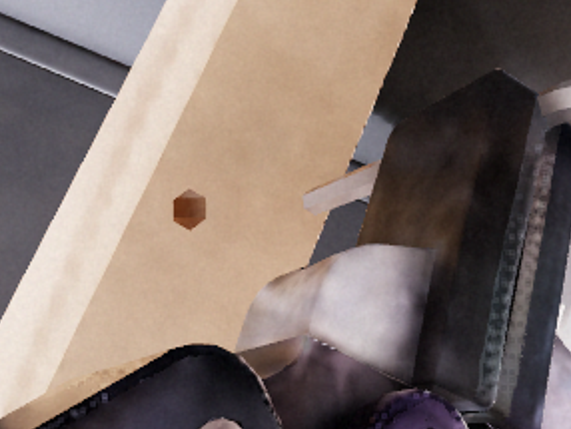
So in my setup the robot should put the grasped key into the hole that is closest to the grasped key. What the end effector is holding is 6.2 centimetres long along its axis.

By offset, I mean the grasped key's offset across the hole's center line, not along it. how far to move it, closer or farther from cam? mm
closer, 8.8 mm
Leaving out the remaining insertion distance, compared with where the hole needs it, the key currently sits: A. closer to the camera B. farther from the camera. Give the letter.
B
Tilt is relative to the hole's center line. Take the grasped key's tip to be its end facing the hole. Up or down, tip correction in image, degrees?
Up 11°
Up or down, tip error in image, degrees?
Down 11°
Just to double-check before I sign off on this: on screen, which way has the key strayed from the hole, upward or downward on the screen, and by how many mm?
Upward, 1.3 mm
